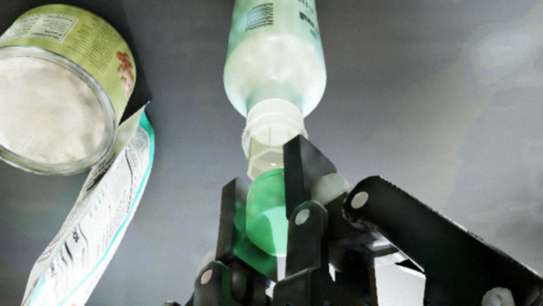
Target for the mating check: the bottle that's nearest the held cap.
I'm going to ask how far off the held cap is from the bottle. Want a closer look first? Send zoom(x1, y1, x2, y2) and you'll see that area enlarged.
zoom(220, 110, 350, 240)
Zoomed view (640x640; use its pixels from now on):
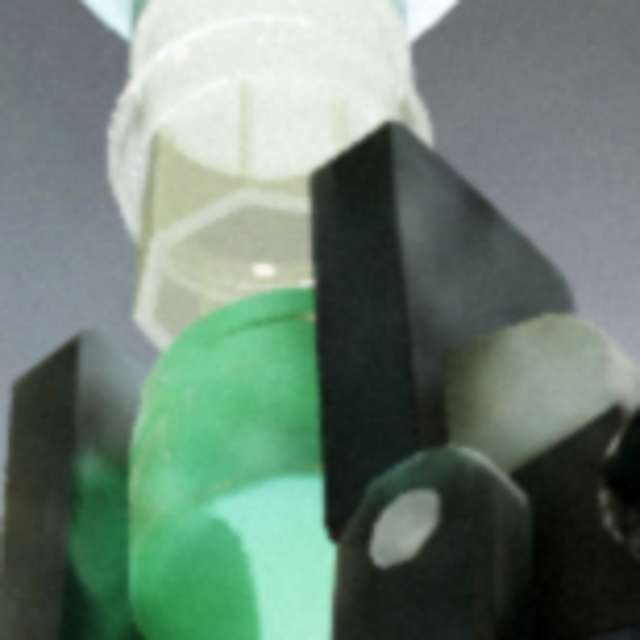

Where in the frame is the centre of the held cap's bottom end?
[310, 420]

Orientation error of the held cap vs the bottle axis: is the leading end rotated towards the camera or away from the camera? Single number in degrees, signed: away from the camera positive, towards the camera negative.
0

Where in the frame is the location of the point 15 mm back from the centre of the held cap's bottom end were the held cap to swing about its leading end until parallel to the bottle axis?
[314, 567]

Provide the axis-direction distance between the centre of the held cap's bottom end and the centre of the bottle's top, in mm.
9 mm

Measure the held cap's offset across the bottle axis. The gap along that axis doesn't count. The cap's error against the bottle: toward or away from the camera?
Away

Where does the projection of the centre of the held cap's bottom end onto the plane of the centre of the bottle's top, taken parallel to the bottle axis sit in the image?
[309, 343]

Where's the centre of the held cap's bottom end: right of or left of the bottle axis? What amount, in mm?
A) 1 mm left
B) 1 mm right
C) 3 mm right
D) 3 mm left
C

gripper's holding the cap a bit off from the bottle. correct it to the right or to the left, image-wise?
to the left

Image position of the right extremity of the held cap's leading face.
[483, 418]

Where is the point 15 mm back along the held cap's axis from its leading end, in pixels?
[314, 566]

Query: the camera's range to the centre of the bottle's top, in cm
19.4 cm

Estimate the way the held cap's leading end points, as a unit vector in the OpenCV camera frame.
[0.00, -0.60, 0.80]

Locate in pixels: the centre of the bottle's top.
[270, 298]
